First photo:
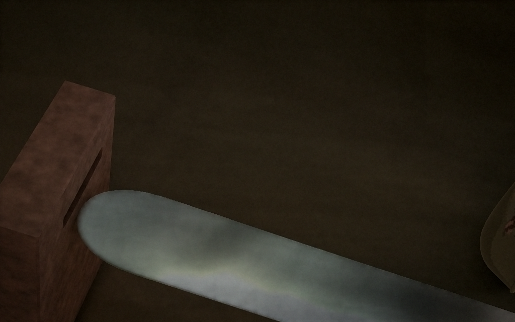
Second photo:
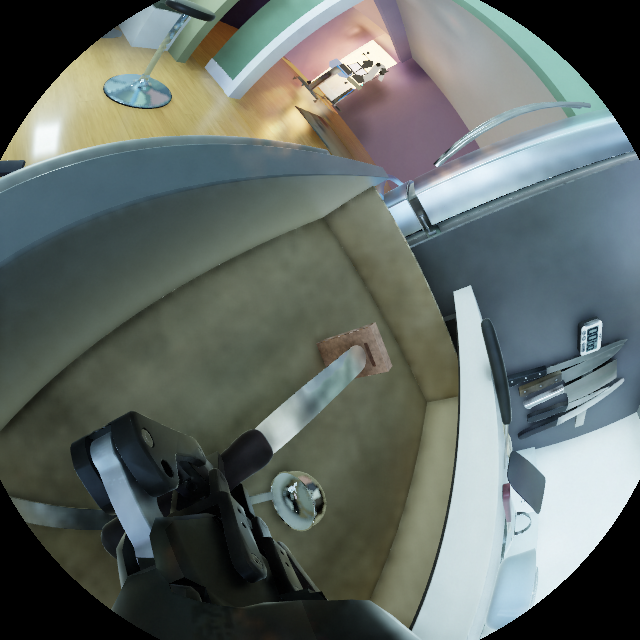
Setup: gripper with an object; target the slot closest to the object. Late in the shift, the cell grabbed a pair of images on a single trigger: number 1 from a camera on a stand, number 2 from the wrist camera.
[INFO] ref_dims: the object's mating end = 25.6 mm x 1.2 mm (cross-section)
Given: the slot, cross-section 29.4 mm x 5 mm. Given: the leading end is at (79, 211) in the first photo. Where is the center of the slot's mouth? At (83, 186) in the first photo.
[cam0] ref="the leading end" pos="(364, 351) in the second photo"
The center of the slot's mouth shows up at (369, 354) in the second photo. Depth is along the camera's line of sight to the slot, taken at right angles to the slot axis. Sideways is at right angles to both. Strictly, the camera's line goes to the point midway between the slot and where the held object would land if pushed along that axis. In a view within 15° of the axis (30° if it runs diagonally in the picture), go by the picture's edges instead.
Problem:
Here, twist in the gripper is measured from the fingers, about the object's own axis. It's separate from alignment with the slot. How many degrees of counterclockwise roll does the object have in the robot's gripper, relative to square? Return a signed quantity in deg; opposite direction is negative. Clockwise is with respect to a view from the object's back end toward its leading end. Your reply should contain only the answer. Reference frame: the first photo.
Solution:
-3
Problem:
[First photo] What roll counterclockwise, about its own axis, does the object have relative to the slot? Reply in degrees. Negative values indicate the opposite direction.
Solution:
0
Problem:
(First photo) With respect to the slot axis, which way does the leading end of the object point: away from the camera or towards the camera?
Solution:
Towards
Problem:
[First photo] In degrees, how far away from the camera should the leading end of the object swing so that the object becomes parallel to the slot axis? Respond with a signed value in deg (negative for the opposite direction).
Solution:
+6
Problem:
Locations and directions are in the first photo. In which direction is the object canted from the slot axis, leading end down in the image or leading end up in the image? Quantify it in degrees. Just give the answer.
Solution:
Up, 1°
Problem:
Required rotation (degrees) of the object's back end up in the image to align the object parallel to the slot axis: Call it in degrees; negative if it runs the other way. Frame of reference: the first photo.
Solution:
+1
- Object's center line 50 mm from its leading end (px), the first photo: (249, 267)
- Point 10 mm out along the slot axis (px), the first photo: (117, 197)
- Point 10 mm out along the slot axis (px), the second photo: (366, 358)
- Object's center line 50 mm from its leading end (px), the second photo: (340, 373)
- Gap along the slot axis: 1.1 mm
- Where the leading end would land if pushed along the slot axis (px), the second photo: (364, 351)
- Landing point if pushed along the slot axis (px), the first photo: (75, 210)
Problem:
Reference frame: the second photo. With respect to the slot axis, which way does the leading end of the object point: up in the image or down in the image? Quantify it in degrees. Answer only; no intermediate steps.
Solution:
0°
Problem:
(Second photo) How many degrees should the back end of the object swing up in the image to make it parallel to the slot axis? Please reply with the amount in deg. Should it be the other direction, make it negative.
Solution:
0
